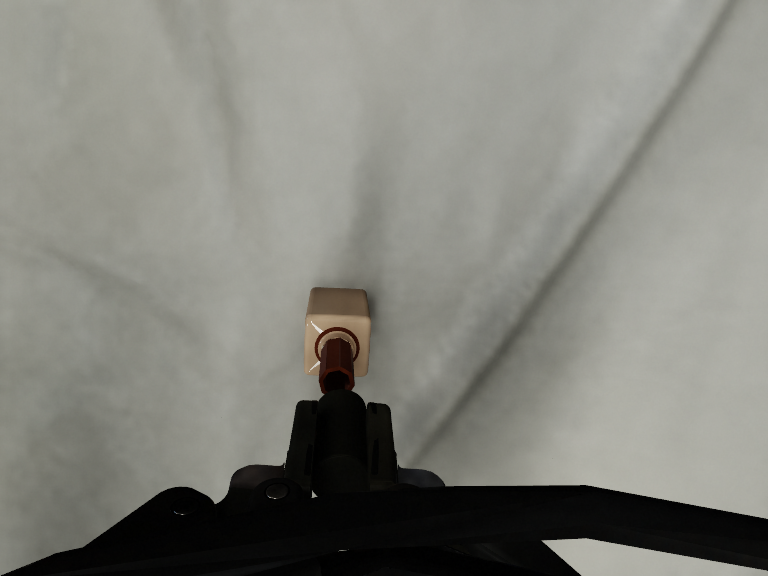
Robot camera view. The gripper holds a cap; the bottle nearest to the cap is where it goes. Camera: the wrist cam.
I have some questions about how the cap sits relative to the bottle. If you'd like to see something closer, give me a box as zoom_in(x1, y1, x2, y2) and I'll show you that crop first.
zoom_in(260, 340, 440, 520)
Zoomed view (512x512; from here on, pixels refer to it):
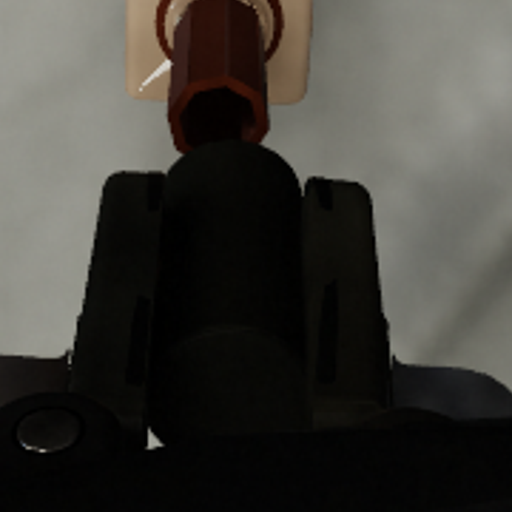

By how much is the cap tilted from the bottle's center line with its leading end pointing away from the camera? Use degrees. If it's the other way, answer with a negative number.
-4

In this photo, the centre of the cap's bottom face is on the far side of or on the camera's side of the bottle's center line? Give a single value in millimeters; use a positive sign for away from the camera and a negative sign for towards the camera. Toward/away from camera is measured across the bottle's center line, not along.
4.6

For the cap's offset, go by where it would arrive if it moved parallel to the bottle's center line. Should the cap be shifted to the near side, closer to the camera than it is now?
Yes

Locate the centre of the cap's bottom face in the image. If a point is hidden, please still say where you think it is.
(230, 200)

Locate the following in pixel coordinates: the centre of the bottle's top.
(218, 122)

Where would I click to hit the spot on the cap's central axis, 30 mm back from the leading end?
(228, 368)

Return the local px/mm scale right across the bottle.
8.1

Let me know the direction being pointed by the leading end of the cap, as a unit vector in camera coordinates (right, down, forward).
[-0.07, -0.35, 0.94]

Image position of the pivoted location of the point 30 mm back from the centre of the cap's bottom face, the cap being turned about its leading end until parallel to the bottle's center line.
(231, 348)

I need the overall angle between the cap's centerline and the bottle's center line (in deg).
5°
